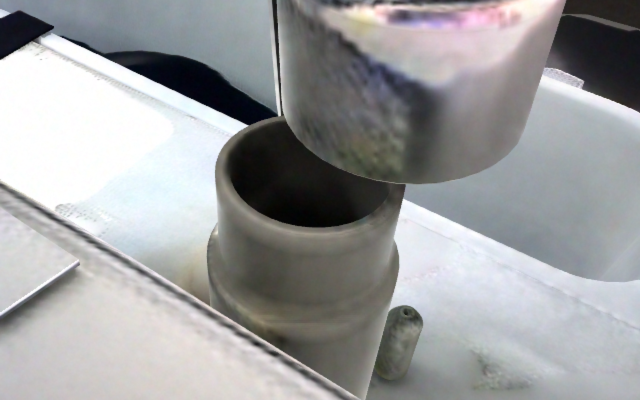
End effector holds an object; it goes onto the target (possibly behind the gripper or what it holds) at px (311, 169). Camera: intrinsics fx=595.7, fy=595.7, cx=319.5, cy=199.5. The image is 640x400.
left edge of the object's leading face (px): (283, 91)
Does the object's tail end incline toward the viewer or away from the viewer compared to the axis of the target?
toward
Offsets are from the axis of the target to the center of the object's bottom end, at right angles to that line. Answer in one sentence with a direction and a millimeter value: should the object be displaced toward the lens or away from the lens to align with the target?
It should be displaced 7.6 mm toward the lens.
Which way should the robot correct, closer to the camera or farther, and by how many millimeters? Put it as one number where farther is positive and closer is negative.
-7.6 mm
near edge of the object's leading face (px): (396, 185)
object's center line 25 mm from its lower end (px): (412, 15)
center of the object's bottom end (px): (401, 101)
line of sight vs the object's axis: 54°
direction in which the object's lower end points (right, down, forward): [-0.01, 0.69, 0.72]
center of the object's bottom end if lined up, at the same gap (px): (316, 106)
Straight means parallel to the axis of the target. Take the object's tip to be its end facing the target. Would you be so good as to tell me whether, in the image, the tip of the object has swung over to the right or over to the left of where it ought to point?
It has swung 4° over to the right.
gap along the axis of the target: 21.3 mm
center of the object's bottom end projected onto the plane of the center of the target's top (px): (389, 163)
